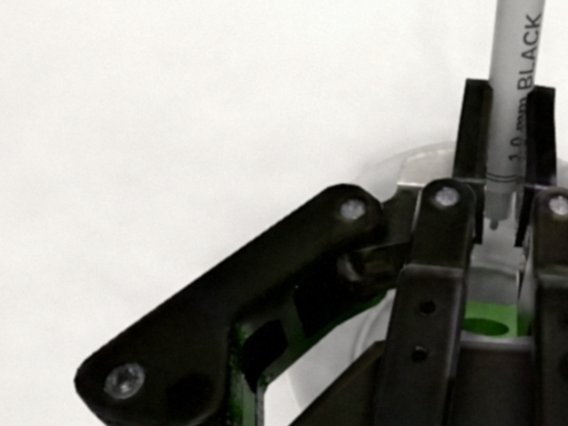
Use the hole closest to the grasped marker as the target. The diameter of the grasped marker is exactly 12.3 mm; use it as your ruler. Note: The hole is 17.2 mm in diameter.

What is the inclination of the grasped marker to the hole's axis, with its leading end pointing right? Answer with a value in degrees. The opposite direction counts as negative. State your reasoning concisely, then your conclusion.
Leading end at [493, 229]
50 mm back along its center line: [513, 65]
If it were straight, that would be at [514, 53]
The difference has a component of 0.1 px left
At about 3.82 px/mm, that's 0.1 / 3.82 = 0.0 mm
Its rear end leans asin(0.0 / 50) = 0° that way
Answer: 0
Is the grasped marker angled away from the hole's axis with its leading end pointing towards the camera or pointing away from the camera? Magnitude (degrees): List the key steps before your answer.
If it were straight, the grasped marker would be seen about 81° from end-on
It's seen about 54° from end-on
Its rear end leans 81 - 54 = 27° towards the camera, so its leading end points away from the camera
Answer: Away, 27 degrees
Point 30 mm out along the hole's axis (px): [493, 229]
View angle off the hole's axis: 72 degrees
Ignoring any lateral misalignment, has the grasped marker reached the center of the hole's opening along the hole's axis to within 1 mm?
No
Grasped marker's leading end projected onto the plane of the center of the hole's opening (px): [481, 326]
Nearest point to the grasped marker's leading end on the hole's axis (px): [493, 229]
